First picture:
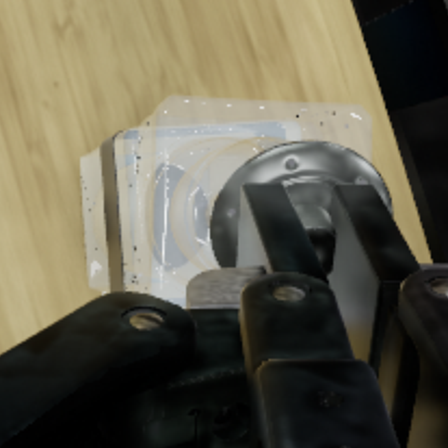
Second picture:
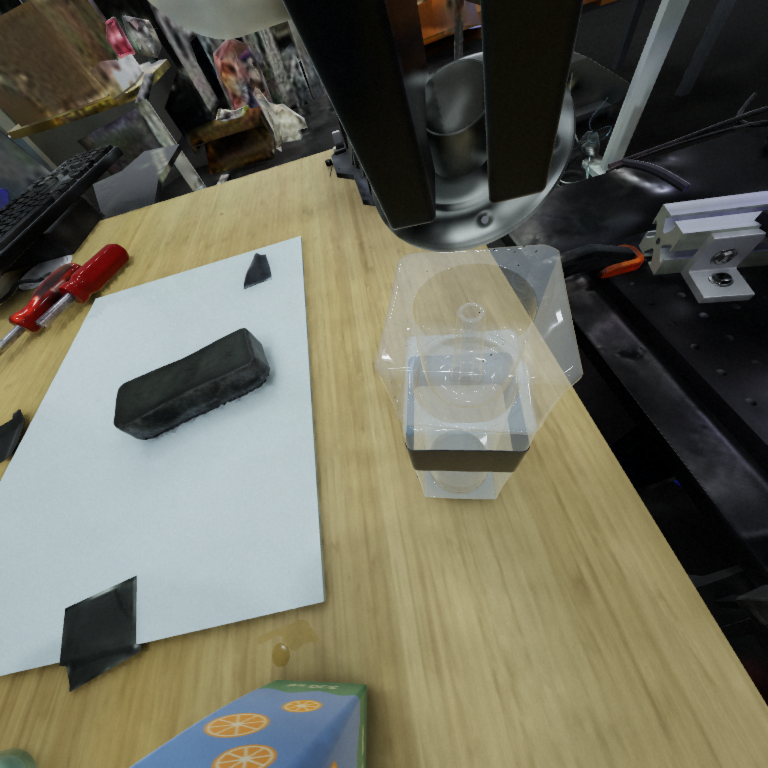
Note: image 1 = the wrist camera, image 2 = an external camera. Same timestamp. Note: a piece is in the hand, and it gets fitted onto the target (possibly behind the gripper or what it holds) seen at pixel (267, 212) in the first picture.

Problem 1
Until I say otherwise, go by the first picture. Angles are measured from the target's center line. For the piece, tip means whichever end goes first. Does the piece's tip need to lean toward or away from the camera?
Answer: It needs to lean toward the camera.
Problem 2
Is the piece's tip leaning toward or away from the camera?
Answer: It's leaning away from the camera.
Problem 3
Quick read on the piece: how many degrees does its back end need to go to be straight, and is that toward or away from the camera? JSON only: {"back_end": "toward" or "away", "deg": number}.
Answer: {"back_end": "away", "deg": 8}
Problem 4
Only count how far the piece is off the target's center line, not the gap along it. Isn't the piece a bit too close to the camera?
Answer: Yes
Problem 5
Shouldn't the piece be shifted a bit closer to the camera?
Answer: No
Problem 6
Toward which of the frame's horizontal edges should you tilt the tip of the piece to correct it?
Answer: Toward the bottom edge
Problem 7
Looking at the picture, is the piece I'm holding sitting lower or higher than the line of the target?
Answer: lower
